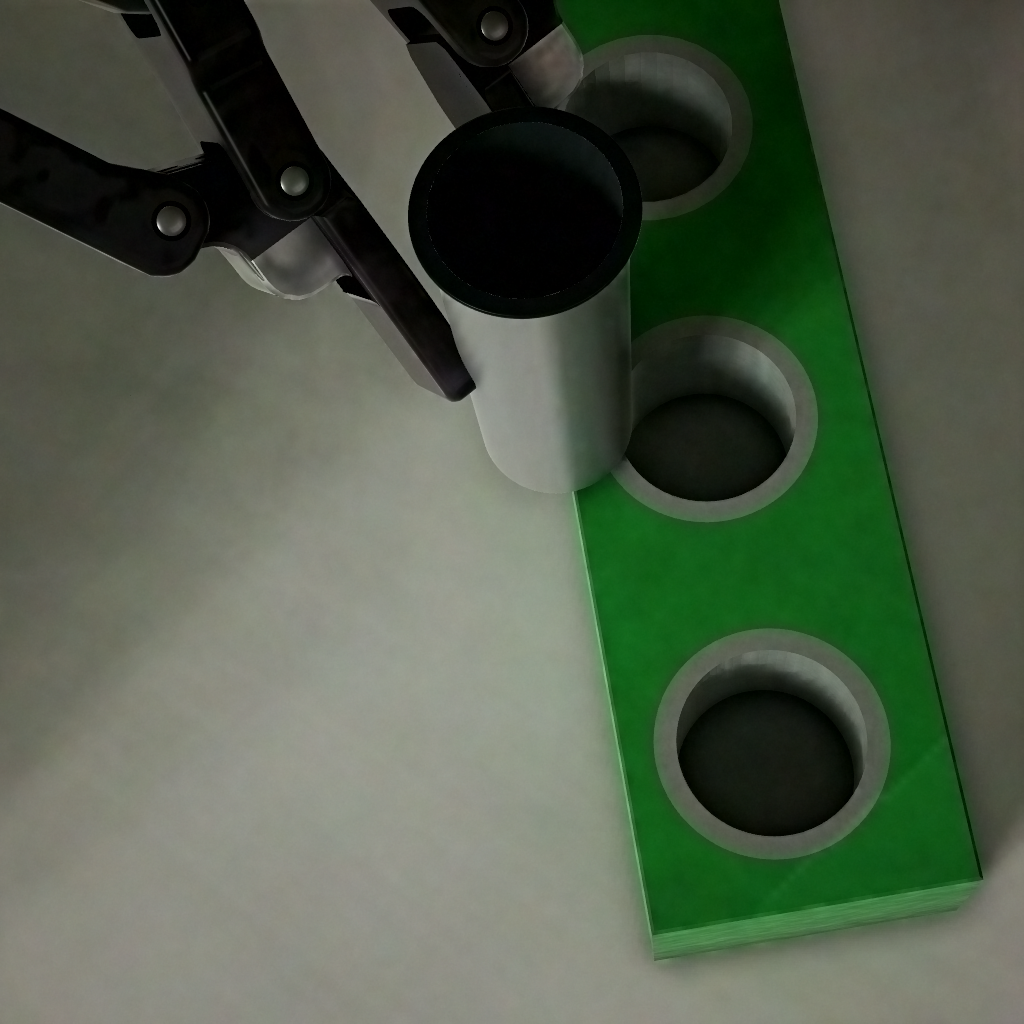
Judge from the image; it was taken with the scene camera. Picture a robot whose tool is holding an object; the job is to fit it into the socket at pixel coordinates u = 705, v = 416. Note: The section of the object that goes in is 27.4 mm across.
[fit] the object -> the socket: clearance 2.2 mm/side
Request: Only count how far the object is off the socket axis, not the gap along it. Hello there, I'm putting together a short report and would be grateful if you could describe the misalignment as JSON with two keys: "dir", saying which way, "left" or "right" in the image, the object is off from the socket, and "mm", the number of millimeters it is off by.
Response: {"dir": "left", "mm": 26.3}
